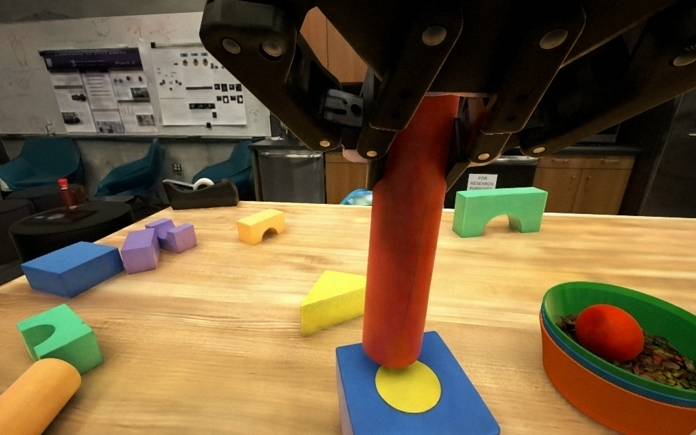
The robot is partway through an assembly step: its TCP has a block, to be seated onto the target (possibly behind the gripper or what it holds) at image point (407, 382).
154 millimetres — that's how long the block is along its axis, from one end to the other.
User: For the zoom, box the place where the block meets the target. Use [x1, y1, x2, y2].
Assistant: [210, 35, 610, 435]
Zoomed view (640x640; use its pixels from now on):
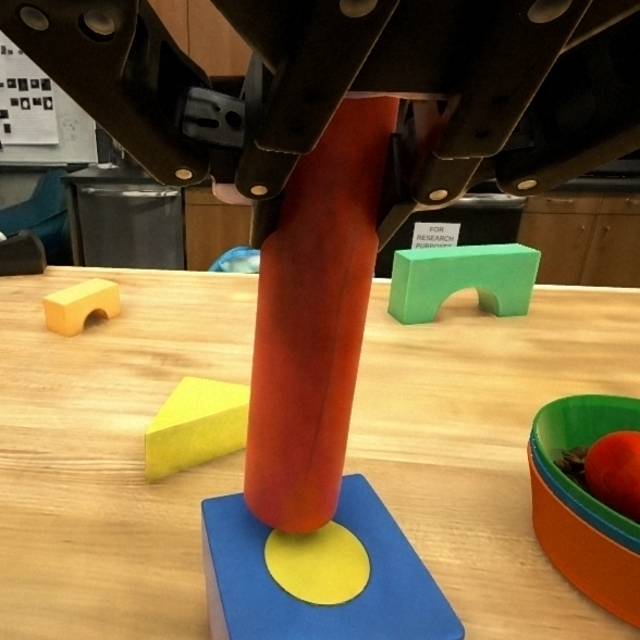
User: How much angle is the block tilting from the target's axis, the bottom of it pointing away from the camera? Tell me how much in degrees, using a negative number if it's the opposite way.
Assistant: 1
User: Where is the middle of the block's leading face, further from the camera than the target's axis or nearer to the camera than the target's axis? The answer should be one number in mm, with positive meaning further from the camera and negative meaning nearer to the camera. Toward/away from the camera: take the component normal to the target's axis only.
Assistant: 17
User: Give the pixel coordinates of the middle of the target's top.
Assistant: [316, 555]
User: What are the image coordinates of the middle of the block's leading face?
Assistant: [289, 495]
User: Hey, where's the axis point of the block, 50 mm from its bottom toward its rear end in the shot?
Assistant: [302, 391]
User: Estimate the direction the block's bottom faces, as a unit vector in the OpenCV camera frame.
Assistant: [-0.04, 0.92, 0.39]
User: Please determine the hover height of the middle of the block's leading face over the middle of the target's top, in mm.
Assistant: 10 mm
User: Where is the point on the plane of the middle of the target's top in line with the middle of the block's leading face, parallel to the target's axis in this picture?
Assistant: [288, 515]
